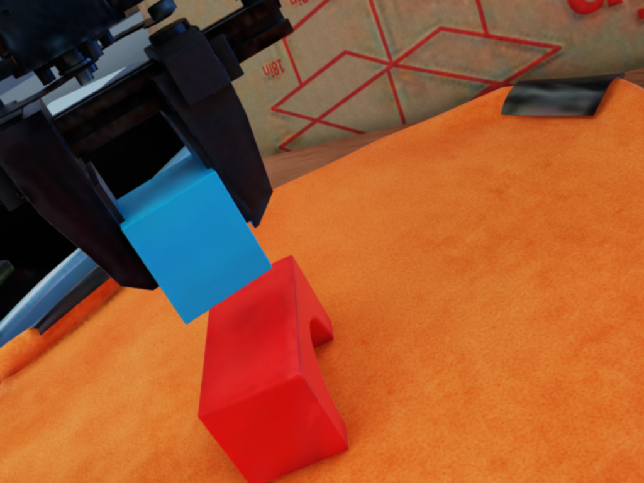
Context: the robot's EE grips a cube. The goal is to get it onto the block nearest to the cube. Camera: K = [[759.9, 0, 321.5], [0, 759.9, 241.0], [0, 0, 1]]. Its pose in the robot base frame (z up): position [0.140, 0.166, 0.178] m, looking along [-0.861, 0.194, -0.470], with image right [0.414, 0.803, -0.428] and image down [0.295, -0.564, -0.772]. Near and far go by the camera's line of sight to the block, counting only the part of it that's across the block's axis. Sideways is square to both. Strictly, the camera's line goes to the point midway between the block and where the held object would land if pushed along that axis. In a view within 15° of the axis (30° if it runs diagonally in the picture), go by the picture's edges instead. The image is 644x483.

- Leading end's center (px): (218, 278)
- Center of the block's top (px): (249, 326)
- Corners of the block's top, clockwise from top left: (210, 289), (292, 253), (300, 373), (195, 417)
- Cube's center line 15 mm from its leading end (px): (189, 233)
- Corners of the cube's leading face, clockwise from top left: (168, 287), (246, 238), (274, 268), (186, 325)
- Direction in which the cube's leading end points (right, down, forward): [0.45, 0.81, 0.39]
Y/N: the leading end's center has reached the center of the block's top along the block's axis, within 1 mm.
No
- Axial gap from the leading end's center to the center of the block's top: 17.7 mm
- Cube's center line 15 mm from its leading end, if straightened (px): (189, 235)
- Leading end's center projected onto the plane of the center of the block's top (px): (249, 326)
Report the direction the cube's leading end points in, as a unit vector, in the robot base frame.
[0.09, -0.02, -1.00]
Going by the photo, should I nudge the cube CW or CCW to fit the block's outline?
Nudge it 20° CW.
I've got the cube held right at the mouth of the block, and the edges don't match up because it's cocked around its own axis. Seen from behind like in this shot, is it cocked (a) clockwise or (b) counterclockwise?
b
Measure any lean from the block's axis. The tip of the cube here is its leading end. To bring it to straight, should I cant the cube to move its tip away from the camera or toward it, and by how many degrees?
Tip away from the camera, 5°
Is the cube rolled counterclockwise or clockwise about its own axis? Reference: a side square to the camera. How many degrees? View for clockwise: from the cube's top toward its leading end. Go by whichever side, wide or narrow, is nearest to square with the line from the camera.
1 degree counterclockwise
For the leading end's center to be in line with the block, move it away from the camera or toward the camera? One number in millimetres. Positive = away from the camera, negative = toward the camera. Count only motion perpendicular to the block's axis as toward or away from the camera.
0.0
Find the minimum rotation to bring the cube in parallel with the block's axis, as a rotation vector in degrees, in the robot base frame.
[1, 5, 0]
